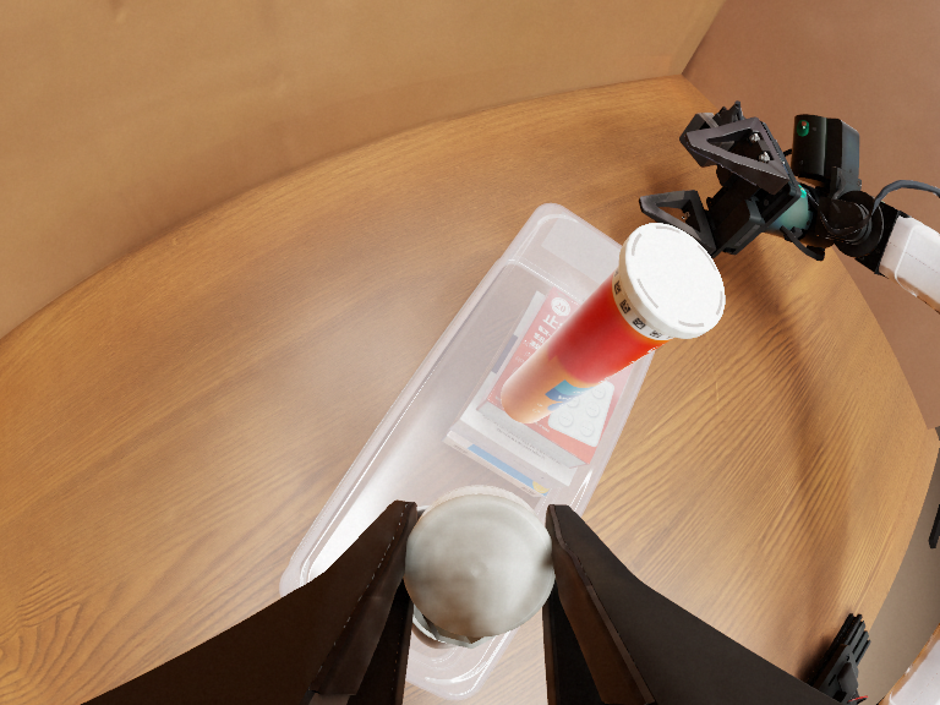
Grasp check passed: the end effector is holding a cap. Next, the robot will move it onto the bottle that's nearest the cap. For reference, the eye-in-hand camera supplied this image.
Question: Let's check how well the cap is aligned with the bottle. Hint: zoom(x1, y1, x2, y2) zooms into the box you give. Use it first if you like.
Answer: zoom(270, 325, 650, 705)
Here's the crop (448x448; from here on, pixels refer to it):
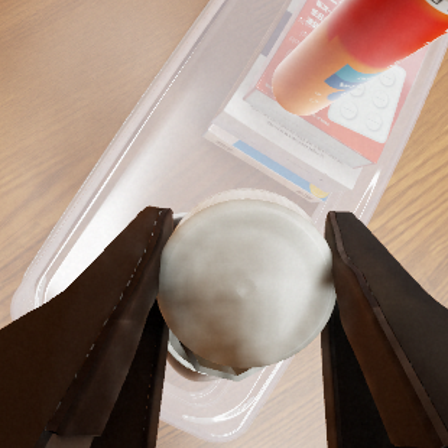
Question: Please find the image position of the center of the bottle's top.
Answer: [234, 328]
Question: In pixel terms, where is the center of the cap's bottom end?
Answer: [246, 266]
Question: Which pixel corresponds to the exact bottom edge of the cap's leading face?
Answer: [246, 339]
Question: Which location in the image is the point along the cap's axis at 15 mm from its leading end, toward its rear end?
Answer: [246, 287]
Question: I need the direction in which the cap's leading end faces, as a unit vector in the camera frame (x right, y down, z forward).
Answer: [0.02, 0.21, 0.98]
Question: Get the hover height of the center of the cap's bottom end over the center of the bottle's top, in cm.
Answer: 1.31 cm
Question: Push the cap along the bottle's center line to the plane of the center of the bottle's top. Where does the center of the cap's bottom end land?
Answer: [232, 261]
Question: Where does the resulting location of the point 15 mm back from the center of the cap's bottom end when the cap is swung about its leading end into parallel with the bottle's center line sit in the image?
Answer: [267, 274]
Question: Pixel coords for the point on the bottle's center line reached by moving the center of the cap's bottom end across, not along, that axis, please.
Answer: [248, 342]
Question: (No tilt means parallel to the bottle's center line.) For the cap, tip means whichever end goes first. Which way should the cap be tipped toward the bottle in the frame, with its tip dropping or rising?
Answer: dropping
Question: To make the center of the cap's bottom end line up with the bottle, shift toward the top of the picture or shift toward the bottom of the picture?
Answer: Down
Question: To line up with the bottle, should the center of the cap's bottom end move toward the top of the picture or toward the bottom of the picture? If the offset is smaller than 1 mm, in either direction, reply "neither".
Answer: Down
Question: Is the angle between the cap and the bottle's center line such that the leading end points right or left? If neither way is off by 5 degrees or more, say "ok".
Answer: Right
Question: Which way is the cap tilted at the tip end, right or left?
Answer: Right
